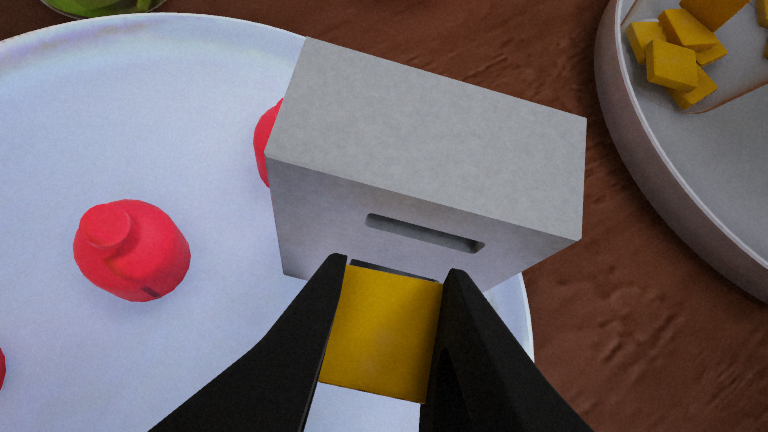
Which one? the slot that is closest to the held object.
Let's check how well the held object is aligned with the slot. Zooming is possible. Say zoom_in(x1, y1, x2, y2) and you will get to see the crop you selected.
zoom_in(250, 130, 520, 400)
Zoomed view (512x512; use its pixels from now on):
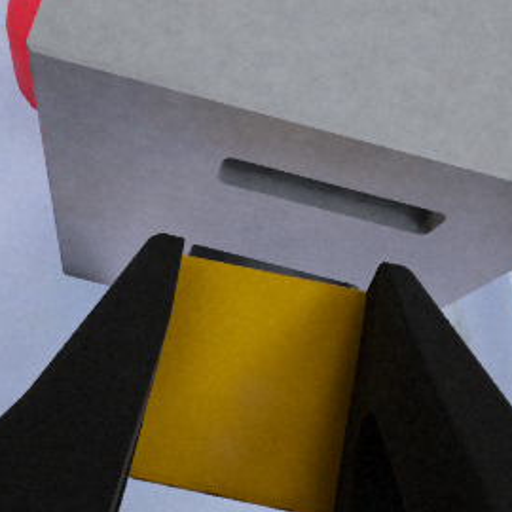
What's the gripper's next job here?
Tilt the held object's tail end 4° nearer to the camera, pivoting on its leading end. Turn it 7° clockwise, as seen from its tail end. Shift the held object 4.5 mm to the right. Then slide it straight in.
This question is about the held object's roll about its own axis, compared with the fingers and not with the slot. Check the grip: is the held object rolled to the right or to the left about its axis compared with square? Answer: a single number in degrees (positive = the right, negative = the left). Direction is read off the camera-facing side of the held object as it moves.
-7
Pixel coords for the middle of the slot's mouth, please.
[329, 197]
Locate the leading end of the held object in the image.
[272, 275]
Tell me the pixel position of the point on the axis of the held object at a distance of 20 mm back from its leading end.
[234, 469]
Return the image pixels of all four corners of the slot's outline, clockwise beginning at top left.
[224, 155], [451, 215], [425, 236], [215, 181]
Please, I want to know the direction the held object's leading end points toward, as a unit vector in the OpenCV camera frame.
[0.19, -0.93, 0.32]
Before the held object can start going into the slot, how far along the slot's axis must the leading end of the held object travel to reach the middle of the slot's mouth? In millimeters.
10.2 mm
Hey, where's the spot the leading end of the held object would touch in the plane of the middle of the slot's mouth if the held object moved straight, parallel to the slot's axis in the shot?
[290, 189]
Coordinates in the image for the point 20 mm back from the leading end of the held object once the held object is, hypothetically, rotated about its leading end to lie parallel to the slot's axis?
[231, 468]
